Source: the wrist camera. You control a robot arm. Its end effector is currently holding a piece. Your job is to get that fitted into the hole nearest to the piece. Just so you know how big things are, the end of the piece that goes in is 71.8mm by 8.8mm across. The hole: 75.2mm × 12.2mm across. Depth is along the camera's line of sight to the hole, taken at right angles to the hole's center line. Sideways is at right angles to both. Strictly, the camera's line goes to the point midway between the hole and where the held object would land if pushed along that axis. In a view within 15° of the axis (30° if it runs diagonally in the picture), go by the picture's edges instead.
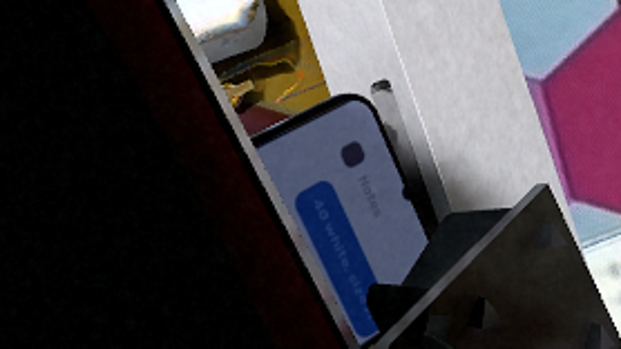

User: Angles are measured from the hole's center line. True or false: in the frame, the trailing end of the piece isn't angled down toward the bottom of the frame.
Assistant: False

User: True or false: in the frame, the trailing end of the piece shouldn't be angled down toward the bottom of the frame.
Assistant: True

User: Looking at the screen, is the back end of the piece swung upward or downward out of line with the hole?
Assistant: downward

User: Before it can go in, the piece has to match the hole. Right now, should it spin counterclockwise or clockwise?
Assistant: counterclockwise

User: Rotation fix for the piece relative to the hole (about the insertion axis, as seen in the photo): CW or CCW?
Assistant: CCW

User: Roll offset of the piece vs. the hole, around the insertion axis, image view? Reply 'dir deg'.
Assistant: cw 6

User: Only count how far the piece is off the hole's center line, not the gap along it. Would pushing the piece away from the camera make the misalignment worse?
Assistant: No

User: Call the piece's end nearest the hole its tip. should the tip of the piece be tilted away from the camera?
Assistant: yes

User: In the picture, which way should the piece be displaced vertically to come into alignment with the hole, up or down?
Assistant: Down
